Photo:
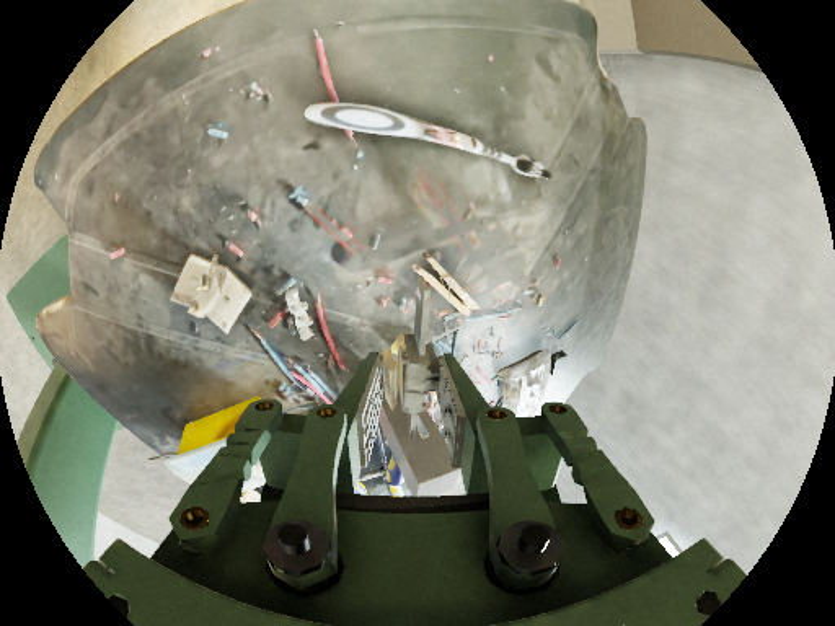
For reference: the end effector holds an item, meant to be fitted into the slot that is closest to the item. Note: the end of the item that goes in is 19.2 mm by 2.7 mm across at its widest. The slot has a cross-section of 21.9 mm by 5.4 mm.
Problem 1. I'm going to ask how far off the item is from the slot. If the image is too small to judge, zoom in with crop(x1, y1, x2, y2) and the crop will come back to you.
crop(310, 340, 480, 510)
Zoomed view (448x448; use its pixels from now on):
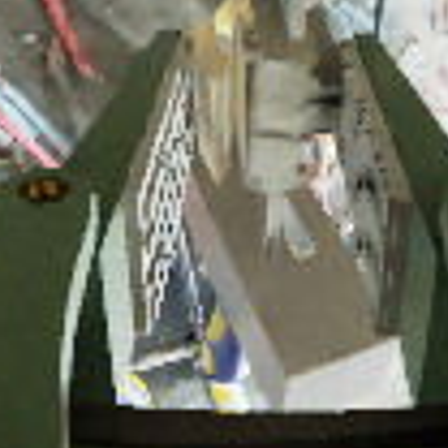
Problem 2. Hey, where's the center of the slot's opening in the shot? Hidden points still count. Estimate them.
[288, 222]
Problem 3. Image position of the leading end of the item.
[265, 227]
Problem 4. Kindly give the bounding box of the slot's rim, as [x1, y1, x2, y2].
[266, 192, 313, 253]
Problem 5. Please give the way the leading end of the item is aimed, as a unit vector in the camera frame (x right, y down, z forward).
[-0.06, 0.89, 0.45]
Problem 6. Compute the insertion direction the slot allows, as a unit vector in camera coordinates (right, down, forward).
[-0.06, 0.84, 0.54]
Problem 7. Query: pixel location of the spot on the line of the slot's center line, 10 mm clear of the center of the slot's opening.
[290, 201]
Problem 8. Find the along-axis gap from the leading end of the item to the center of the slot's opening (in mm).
23.0 mm
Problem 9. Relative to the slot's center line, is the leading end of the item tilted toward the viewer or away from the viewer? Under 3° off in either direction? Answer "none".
toward
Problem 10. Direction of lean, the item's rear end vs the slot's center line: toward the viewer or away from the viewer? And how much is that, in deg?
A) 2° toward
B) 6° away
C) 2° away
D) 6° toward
B
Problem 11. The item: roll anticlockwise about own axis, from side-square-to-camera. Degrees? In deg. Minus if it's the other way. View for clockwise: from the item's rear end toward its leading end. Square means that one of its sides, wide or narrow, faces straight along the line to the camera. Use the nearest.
+12
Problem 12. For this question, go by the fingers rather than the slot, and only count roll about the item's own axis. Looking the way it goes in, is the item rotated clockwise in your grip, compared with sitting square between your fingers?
No
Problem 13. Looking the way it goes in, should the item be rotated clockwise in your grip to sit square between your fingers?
Yes
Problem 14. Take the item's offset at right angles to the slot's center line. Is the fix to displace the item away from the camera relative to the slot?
Yes
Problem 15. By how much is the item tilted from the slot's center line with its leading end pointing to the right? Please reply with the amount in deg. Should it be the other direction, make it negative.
+1
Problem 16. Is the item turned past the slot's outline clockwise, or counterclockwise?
clockwise
